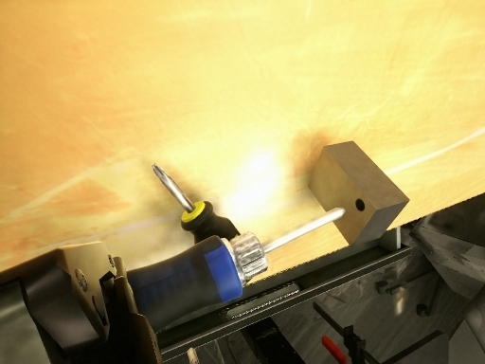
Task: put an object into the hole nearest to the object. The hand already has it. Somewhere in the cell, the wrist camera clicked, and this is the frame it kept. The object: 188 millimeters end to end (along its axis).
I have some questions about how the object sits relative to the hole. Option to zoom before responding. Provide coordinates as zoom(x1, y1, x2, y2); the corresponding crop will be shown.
zoom(290, 170, 390, 270)
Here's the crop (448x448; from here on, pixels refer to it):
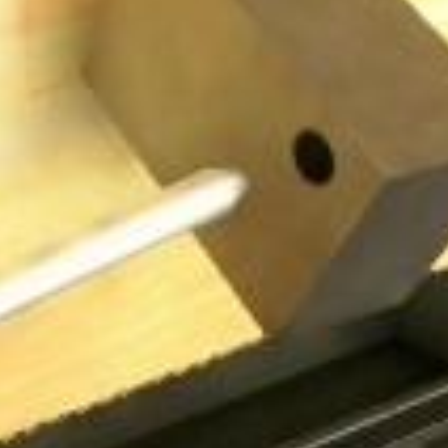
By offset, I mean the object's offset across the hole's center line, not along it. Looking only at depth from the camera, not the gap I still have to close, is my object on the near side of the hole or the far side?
It's on the far side.
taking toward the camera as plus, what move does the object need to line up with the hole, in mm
+3 mm
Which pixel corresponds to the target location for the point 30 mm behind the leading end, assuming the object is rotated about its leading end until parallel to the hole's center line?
(53, 233)
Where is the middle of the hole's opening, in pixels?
(313, 158)
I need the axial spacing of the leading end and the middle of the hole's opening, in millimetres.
10 mm
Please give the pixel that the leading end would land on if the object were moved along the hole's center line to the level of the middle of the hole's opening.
(298, 163)
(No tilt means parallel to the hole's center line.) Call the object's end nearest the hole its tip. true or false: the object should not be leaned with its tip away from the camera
false
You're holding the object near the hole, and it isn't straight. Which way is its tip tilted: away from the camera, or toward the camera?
toward
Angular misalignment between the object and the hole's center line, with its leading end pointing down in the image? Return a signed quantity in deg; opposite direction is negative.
-7.6
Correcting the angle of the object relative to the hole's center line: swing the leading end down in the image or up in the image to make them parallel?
down
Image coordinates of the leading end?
(240, 179)
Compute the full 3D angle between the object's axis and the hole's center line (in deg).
10.8°
